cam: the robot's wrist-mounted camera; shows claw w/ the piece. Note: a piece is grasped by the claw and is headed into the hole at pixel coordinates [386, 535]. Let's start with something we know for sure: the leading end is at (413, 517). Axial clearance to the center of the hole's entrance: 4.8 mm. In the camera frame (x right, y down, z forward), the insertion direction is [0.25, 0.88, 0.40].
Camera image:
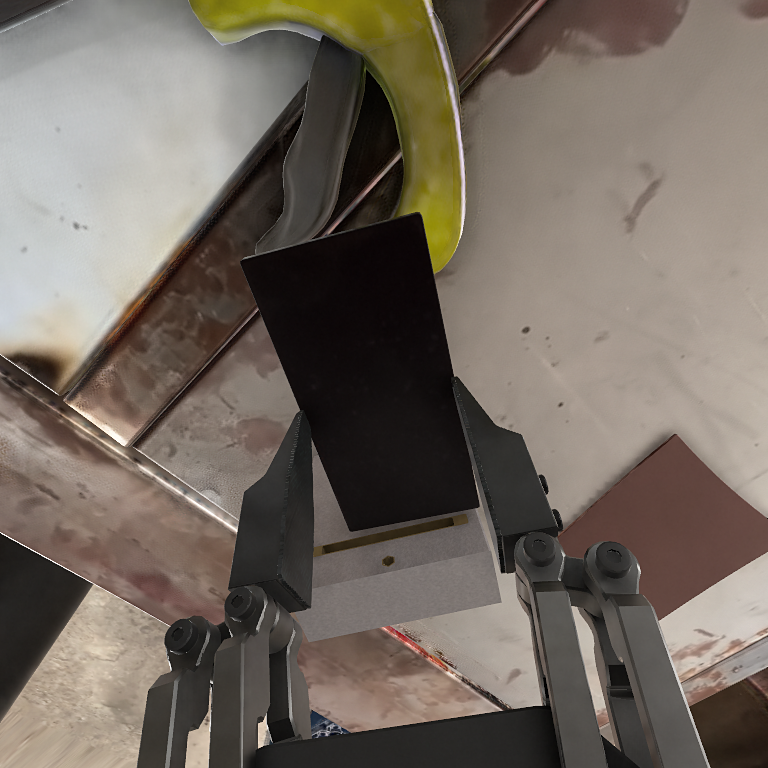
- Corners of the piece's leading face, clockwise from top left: (350, 527), (478, 502), (480, 508), (349, 533)
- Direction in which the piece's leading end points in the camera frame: [0.24, 0.84, 0.49]
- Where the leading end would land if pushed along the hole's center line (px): (416, 527)
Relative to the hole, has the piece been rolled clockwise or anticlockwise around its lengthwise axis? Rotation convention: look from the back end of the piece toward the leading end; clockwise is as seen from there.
Clockwise
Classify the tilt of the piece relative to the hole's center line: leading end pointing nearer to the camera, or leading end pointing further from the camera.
Further
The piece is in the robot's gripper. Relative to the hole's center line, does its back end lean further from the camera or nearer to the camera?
Nearer
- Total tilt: 5°
